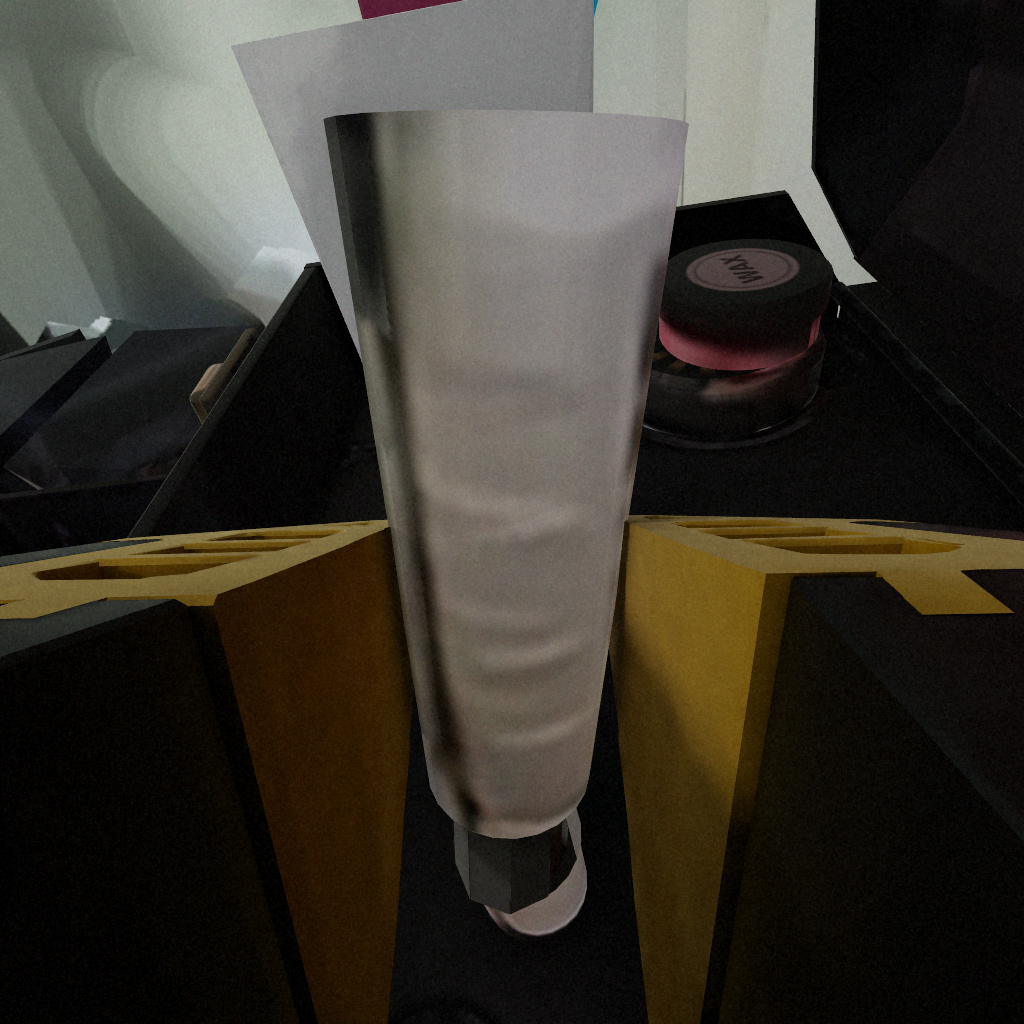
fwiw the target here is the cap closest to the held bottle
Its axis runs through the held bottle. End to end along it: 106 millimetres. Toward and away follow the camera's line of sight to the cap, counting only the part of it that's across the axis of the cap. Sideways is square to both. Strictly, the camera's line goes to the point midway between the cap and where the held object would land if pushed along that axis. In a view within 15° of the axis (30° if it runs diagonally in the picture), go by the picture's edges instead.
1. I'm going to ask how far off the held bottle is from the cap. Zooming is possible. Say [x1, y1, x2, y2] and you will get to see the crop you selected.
[170, 444, 750, 1024]
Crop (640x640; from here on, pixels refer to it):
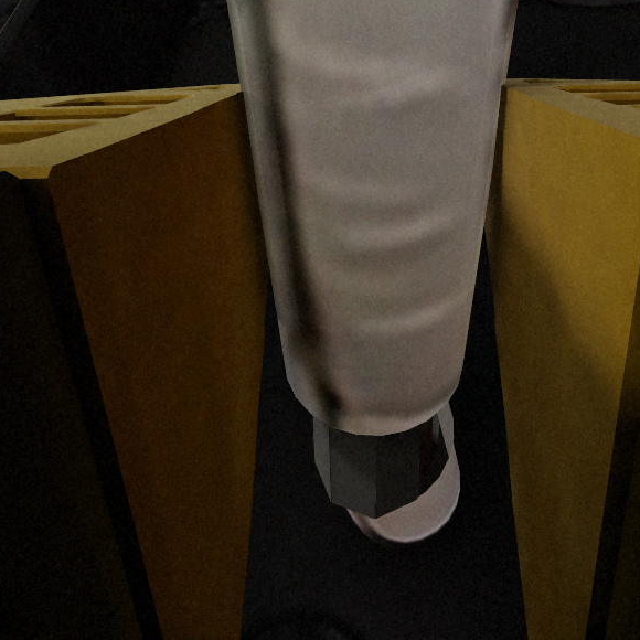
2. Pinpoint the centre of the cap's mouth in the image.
x=382, y=429
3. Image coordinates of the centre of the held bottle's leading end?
x=372, y=460
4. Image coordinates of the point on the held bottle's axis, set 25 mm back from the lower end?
x=373, y=344
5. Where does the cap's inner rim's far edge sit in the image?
x=363, y=378
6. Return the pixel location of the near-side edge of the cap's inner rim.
x=404, y=487
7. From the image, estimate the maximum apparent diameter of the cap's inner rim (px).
120
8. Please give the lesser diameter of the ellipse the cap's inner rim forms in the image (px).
111
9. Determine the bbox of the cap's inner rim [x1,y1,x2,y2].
[327, 374, 439, 491]
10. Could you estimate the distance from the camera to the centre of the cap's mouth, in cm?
13.0 cm
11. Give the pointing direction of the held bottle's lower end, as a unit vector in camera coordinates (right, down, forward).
[0.00, 0.88, 0.47]
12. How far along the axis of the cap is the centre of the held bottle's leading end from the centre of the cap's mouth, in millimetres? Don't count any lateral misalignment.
6.5 mm
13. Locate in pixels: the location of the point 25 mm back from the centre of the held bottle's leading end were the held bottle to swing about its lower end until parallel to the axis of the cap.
x=343, y=386
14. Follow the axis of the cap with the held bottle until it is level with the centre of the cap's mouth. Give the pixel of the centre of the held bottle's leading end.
x=379, y=476
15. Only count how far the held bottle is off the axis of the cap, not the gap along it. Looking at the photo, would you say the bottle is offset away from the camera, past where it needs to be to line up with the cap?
No
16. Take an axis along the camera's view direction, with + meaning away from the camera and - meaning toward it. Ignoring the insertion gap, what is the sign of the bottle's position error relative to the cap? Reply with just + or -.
-
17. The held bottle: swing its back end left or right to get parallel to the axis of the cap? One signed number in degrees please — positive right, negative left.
-13
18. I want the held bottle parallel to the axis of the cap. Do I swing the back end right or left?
left
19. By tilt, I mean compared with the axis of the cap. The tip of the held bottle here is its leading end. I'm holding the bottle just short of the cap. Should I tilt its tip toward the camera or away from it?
Away from the camera.
